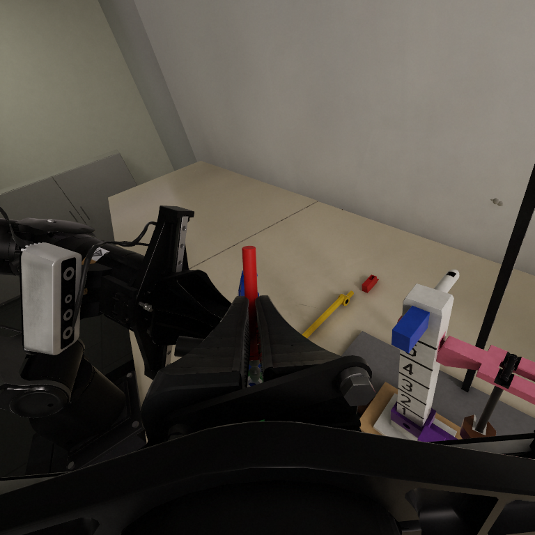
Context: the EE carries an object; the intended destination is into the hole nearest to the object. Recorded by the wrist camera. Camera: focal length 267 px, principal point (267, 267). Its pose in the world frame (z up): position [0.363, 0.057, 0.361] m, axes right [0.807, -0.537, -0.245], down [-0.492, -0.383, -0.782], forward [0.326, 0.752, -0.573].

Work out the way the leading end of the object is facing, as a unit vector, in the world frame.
[-0.32, -0.10, -0.94]
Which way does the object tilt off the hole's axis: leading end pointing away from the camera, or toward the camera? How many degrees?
Away, 4°
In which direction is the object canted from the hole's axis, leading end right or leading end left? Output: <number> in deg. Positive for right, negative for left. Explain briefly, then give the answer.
Leading end at (255, 380)
50 mm back along its center line: (251, 301)
If it were straight, that would be at (275, 302)
The difference has a component of 23.0 px left
At about 2.0 px/mm, that's 23.0 / 2.0 = 11.5 mm
Its tail end leans asin(11.5 / 50) = 13° that way, so its leading end points right
=> 13
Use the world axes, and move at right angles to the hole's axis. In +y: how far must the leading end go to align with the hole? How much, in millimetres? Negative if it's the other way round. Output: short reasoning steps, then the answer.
Move right ≈ -0.4 mm, along [0.64, -0.66, -0.40]
Move away from the camera ≈ 0.0 mm, along [0.56, 0.75, -0.35]
y: -0.4 × -0.66 + 0.0 × 0.75 = 0.3 mm
=> 0.3
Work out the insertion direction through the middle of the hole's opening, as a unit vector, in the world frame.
[-0.53, 0.00, -0.85]
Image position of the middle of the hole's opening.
(253, 383)
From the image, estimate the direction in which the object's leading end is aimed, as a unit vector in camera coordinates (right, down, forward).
[0.02, 0.93, 0.36]
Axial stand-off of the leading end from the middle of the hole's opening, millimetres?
1.9 mm
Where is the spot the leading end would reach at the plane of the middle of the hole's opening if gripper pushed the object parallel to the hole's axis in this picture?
(254, 383)
